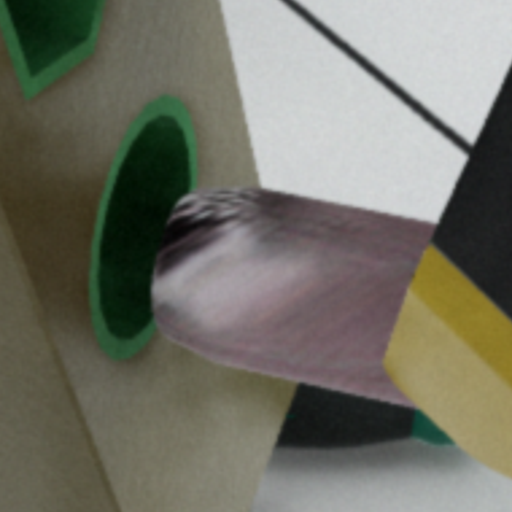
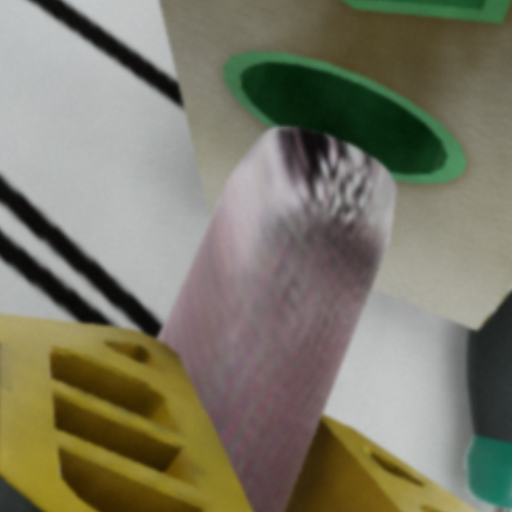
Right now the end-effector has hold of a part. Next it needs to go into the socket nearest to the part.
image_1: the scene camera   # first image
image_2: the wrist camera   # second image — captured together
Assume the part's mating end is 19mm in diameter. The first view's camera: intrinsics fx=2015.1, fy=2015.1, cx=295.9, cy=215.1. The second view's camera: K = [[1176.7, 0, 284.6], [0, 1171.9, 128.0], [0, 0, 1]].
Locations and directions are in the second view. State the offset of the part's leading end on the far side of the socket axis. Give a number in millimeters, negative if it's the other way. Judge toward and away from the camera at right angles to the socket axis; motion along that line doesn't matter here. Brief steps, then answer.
The second view: leading end at x=334, y=148, socket at x=341, y=121
The first view: leading end at x=167, y=259, socket at x=146, y=228
Let g be the gap along the axis, d the offset away from the second view's camera, and s the offset to the right in the second view
s ≈ 0.4 mm
In the second view it looks 3.2 mm out along the axis: 0.94 g + 0.34 d = 3.2
In the first view it looks 2.9 mm across the axis (down is positive): 0.63 d - 0.78 s = 2.9
Solving: g = 1.6 mm, d = 5.1 mm
=> 5.1
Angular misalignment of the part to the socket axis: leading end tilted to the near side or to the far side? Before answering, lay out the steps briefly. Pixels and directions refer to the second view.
If it were straight, the part would be seen about 71° from end-on
It's seen about 73° from end-on
Its back end leans 73 - 71 = 2° to the far side, so its leading end points to the near side
=> Near side
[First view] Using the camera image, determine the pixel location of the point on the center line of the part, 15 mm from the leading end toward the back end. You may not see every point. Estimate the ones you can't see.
x=301, y=288
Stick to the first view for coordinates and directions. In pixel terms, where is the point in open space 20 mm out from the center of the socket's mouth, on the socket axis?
x=326, y=265
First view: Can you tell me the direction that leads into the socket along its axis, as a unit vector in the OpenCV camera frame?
[-0.94, -0.19, 0.28]
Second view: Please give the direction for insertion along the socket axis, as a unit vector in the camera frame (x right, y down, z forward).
[0.39, -0.86, 0.32]
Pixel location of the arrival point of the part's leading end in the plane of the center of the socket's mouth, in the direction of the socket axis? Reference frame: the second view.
x=339, y=137
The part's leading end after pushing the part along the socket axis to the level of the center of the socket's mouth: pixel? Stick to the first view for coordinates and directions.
x=154, y=257
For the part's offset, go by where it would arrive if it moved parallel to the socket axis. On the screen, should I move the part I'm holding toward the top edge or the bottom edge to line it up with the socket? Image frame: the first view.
top
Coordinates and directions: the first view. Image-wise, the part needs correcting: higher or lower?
Higher
